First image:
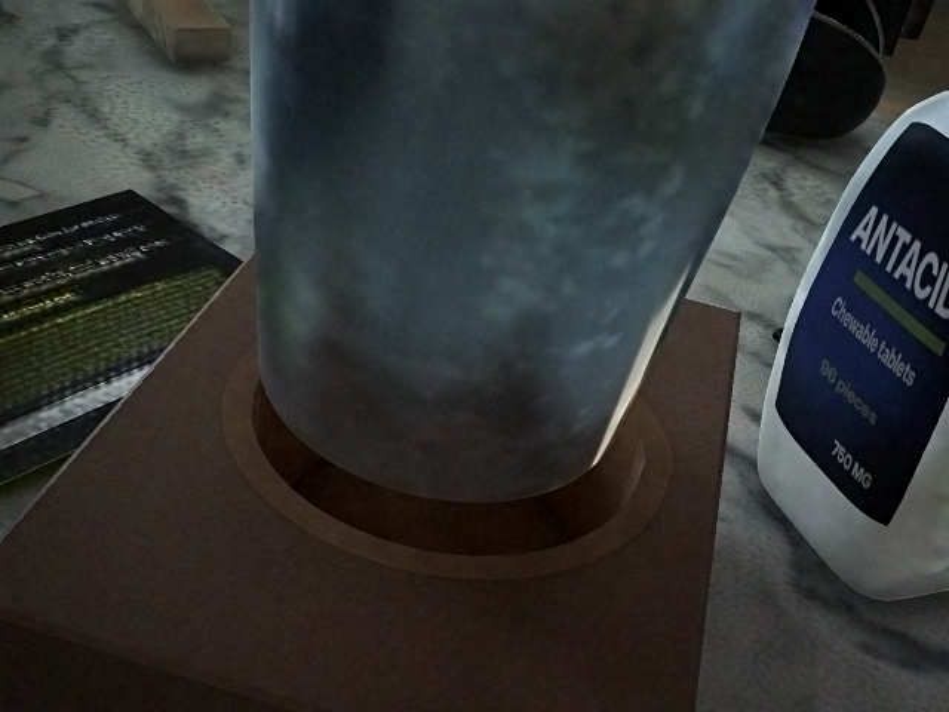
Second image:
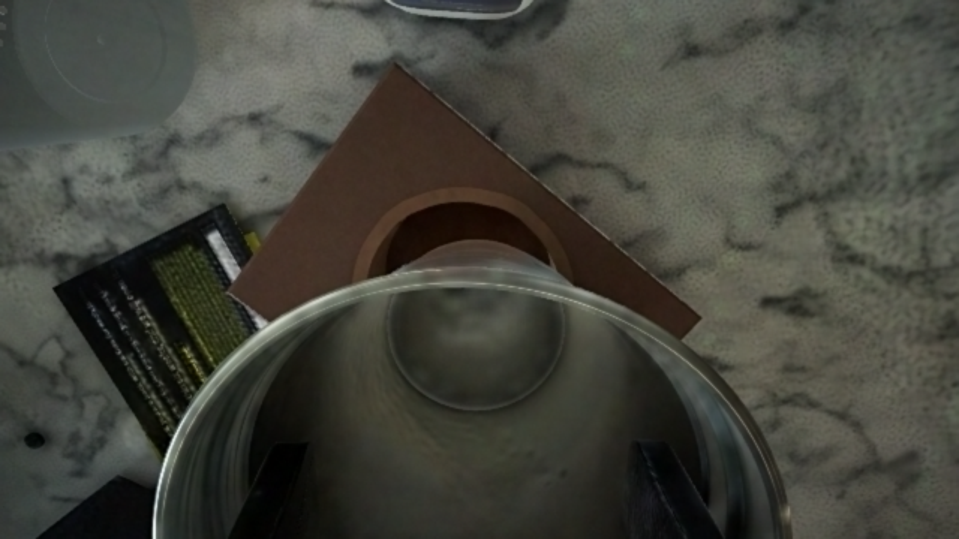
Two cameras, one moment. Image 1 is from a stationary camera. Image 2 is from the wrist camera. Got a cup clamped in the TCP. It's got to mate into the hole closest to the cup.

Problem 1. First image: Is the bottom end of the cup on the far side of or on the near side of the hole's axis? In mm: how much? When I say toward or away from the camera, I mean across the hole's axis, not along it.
near side, 8.6 mm

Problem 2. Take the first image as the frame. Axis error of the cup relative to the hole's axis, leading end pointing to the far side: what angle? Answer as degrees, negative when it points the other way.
1

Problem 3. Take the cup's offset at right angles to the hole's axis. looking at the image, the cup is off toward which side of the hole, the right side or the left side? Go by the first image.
the left side

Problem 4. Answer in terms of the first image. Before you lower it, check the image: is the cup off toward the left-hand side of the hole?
Yes

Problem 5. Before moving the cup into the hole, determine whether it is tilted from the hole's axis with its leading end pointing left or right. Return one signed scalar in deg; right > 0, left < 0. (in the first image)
-1

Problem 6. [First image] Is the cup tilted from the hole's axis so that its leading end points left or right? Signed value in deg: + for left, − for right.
1

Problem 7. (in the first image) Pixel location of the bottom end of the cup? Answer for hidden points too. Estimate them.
[443, 388]

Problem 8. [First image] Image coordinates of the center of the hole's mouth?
[451, 418]

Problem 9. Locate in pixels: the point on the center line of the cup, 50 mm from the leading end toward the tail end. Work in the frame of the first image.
[496, 133]

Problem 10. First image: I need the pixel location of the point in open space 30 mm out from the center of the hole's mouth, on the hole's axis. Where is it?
[477, 282]

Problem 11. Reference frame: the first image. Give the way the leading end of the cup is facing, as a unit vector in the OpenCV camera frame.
[-0.18, 0.81, 0.56]

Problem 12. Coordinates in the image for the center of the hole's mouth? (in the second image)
[462, 298]

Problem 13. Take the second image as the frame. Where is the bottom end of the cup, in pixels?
[477, 324]

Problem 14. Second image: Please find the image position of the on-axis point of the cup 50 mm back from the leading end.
[476, 382]

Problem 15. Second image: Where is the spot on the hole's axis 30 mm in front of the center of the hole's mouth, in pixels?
[457, 323]

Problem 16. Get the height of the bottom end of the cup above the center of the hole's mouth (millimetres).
12.3 mm

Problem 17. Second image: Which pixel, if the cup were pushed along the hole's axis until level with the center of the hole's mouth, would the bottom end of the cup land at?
[478, 314]

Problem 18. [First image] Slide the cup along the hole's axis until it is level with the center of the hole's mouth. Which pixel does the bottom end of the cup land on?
[433, 443]
